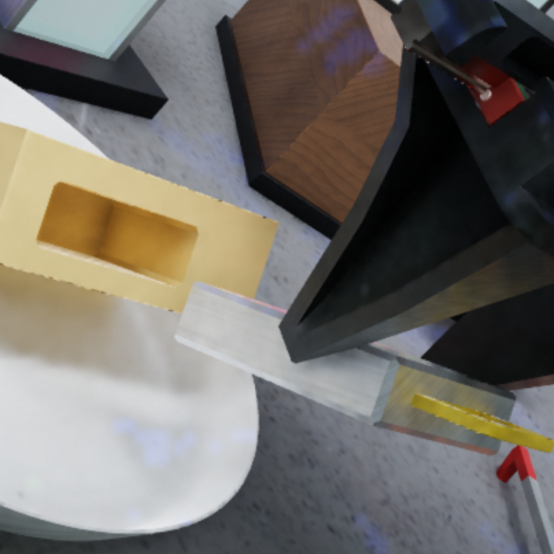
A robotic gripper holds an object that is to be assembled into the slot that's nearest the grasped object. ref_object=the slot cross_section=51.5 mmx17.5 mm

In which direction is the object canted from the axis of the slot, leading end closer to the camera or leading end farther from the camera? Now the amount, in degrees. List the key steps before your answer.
Leading end at (246, 328)
50 mm back along its center line: (386, 384)
If it were straight, that would be at (389, 383)
The difference has a component of 2.5 px closer to the camera
At about 2.55 px/mm, that's 2.5 / 2.55 = 1.0 mm
Its rear end leans asin(1.0 / 50) = 1° that way, so its leading end points farther from the camera
Answer: 1 degree farther
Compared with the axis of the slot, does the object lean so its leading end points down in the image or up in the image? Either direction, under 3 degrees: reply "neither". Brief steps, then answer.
Leading end at (246, 328)
50 mm back along its center line: (386, 384)
If it were straight, that would be at (389, 383)
The difference has a component of 1.4 px down in the image
At about 4.22 px/mm, that's 1.4 / 4.22 = 0.3 mm
Its rear end leans asin(0.3 / 50) = 0° that way
Answer: neither
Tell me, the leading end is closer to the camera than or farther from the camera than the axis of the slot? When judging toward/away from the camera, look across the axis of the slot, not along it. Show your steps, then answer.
Leading end at (246, 328), slot at (121, 236)
Gap along the axis ≈ 21.9 mm
Pushed straight in, it lands at (192, 307)
Its miss has a component of 91.1 px farther from the camera
Scale that way ≈ 2.77 px/mm
Offset = 91.1 / 2.77 = 32.9 mm
Answer: Farther
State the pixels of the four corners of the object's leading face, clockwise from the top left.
(190, 278), (316, 319), (297, 373), (169, 338)
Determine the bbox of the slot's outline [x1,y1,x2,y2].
[33, 178, 200, 288]
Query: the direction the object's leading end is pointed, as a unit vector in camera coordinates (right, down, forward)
[-0.66, -0.22, 0.72]
